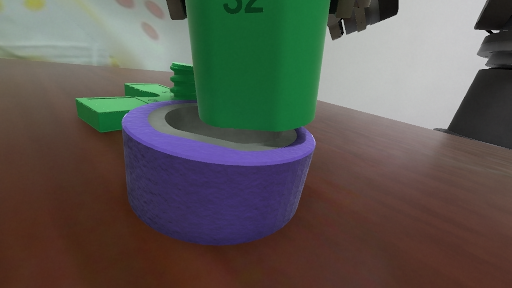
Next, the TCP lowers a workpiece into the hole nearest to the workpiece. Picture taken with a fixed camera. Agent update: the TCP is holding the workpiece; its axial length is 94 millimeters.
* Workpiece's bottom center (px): [256, 111]
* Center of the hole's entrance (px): [227, 120]
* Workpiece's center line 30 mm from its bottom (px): [257, 17]
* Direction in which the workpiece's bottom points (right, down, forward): [0.00, 0.90, 0.43]
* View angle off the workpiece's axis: 73.6 degrees
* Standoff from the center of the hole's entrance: 5.7 mm
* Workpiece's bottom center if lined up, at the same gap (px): [228, 106]
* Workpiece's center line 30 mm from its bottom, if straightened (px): [272, 19]
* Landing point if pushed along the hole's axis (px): [254, 125]
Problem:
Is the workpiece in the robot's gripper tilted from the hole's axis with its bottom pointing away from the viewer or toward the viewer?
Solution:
Away
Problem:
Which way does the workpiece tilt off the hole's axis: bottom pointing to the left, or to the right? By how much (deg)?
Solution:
Right, 9.2 degrees
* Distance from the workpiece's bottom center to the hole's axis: 10.7 mm
